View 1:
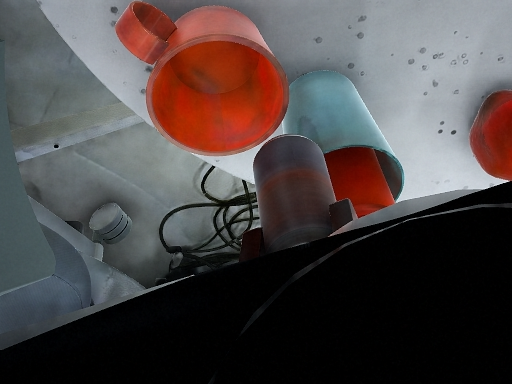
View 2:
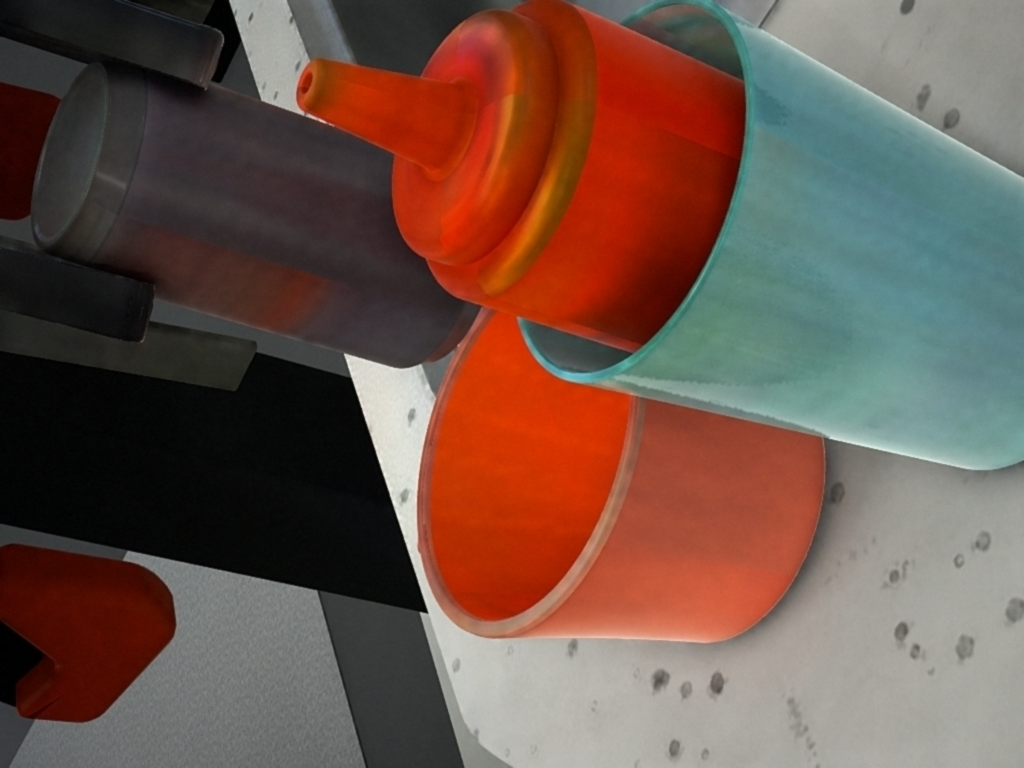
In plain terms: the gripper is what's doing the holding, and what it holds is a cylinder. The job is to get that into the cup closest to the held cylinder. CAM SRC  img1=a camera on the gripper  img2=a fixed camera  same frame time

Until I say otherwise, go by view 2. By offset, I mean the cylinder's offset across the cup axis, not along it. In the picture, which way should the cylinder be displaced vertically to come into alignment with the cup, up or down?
Down

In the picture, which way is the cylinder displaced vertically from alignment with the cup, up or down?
Up

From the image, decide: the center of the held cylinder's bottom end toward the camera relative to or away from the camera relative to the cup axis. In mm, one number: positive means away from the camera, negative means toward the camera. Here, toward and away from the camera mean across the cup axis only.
-17.8

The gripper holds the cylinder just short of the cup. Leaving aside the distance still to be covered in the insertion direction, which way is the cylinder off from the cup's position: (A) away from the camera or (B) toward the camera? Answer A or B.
B
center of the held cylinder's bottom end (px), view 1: x=287, y=158
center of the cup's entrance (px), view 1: x=218, y=101
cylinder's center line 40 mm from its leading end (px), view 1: x=303, y=234
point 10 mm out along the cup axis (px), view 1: x=219, y=115
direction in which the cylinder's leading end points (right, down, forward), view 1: [-0.09, -0.68, 0.73]
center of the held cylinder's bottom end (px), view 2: x=447, y=276
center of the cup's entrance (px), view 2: x=518, y=440
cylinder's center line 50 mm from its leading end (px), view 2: x=96, y=163
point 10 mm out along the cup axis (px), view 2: x=461, y=424
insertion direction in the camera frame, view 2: [0.83, 0.25, 0.50]
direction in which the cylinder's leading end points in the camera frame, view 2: [0.83, 0.24, 0.50]
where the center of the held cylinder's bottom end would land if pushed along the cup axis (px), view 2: x=619, y=332
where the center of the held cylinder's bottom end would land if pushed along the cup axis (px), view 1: x=277, y=115

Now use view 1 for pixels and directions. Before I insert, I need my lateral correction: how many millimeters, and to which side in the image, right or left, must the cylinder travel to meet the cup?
23.4 mm, left
